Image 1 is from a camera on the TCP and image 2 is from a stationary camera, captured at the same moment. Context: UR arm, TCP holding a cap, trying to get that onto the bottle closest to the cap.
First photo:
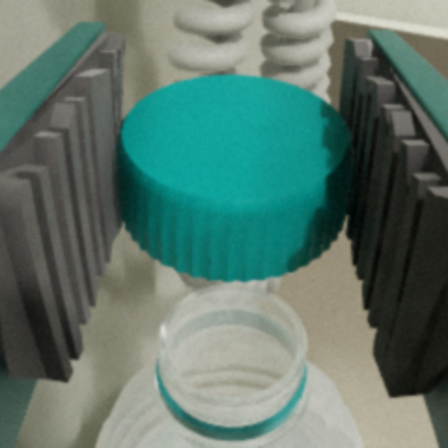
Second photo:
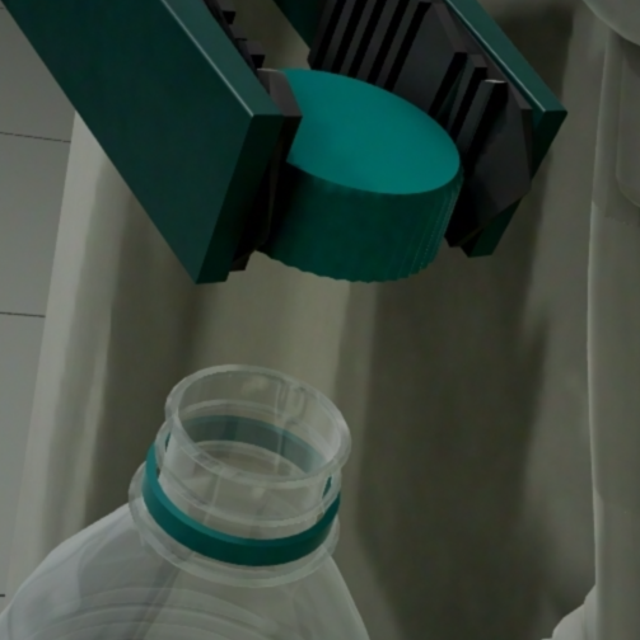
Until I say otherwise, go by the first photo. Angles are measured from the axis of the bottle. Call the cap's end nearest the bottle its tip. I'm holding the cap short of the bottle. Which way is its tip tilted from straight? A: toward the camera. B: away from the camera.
A
